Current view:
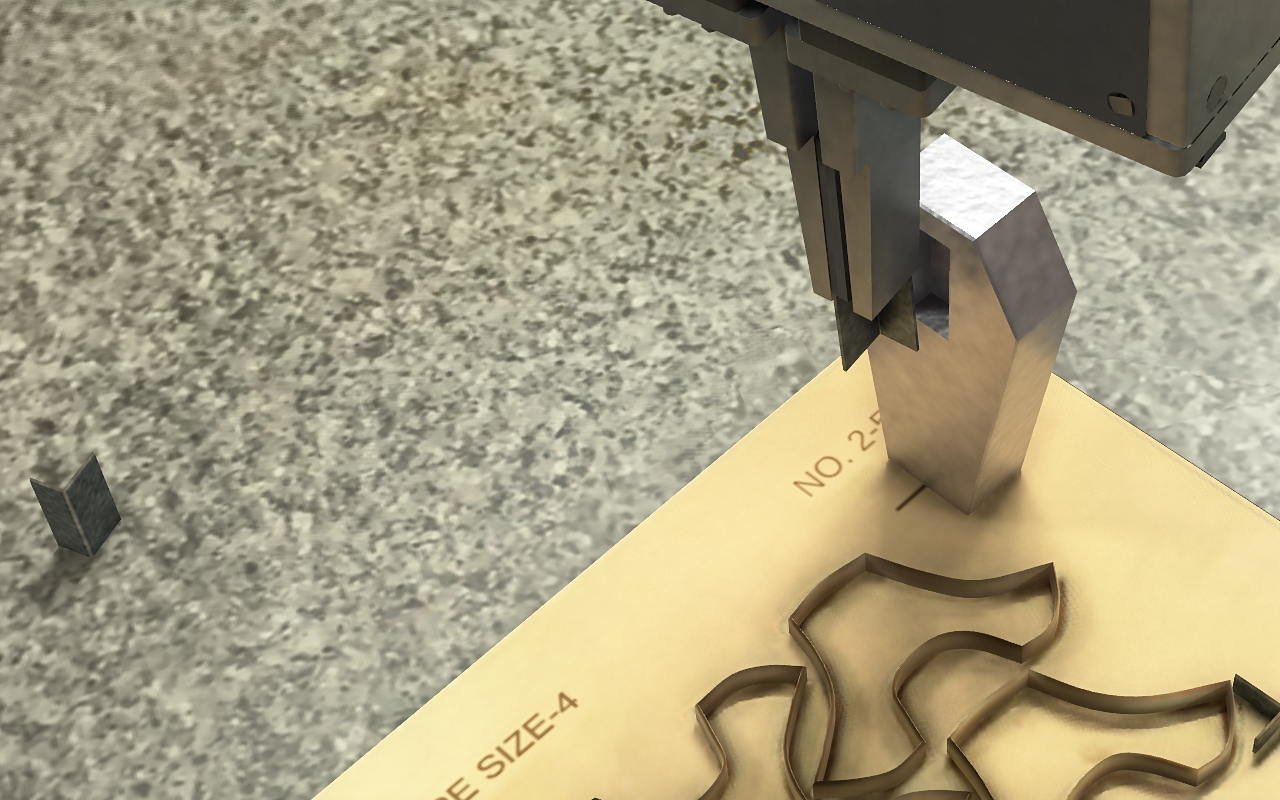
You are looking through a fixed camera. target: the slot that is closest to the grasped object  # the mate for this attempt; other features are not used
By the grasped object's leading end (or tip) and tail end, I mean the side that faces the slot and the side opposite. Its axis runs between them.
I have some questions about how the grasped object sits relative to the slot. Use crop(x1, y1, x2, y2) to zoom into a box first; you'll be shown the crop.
crop(720, 90, 1030, 400)
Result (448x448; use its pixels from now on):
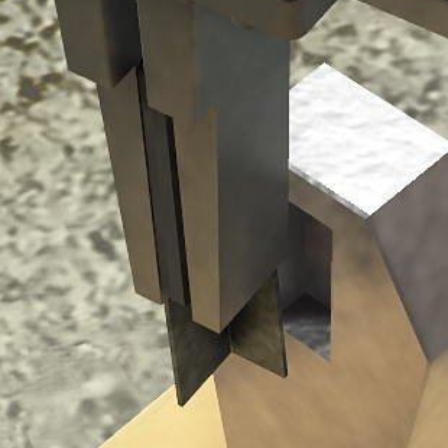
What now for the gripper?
Swing the grasped object's tail end 8 degrees toward the top of the picture, pivoting on its leading end. Twist it 2 degrees clockwise, as seen from its tail end. Move the grasped object 1.6 mm toward the bottom of the picture and 6.7 mm to the far side. Then push it straight in.
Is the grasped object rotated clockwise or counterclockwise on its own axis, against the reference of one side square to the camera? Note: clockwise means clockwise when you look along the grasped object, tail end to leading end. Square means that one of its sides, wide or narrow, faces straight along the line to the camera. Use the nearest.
Counterclockwise
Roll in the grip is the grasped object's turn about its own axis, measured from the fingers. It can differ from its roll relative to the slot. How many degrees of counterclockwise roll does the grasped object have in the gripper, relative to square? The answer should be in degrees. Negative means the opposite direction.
1
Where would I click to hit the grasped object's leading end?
[252, 299]
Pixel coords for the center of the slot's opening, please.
[300, 276]
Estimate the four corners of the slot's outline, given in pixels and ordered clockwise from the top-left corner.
[269, 187], [332, 229], [330, 362], [269, 320]
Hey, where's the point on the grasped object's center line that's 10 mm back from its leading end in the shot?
[207, 349]
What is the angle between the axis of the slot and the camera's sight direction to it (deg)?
60 degrees
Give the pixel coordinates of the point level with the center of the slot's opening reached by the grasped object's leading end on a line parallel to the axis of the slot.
[311, 250]
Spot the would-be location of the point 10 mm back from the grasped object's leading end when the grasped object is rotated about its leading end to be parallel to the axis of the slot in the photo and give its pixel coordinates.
[199, 342]
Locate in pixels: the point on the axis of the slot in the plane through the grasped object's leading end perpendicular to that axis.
[241, 324]
